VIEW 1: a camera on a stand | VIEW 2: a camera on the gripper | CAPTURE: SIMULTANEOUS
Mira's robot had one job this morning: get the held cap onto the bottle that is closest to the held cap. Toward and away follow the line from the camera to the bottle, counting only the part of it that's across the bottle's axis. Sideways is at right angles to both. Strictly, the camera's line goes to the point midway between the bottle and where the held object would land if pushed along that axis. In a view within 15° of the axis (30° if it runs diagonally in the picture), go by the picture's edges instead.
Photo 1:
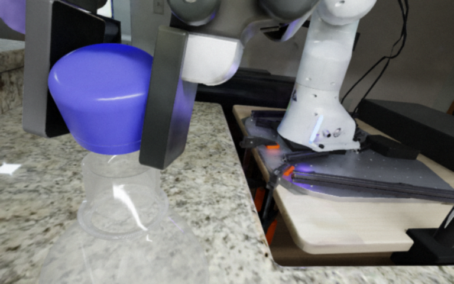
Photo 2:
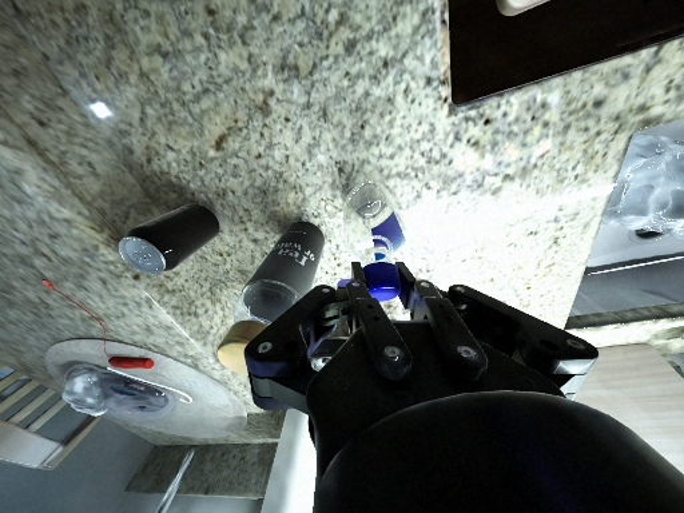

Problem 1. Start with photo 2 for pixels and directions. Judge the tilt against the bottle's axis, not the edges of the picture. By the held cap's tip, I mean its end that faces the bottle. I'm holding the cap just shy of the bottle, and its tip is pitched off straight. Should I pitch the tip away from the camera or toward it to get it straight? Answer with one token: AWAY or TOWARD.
AWAY
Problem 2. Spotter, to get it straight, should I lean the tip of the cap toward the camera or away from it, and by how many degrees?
Away from the camera, 24°
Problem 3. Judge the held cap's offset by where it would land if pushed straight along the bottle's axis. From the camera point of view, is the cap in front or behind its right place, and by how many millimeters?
In front, 1.7 mm
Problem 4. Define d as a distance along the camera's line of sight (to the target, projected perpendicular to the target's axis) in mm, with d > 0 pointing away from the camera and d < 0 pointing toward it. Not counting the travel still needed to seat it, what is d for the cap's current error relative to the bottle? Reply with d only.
-1.7
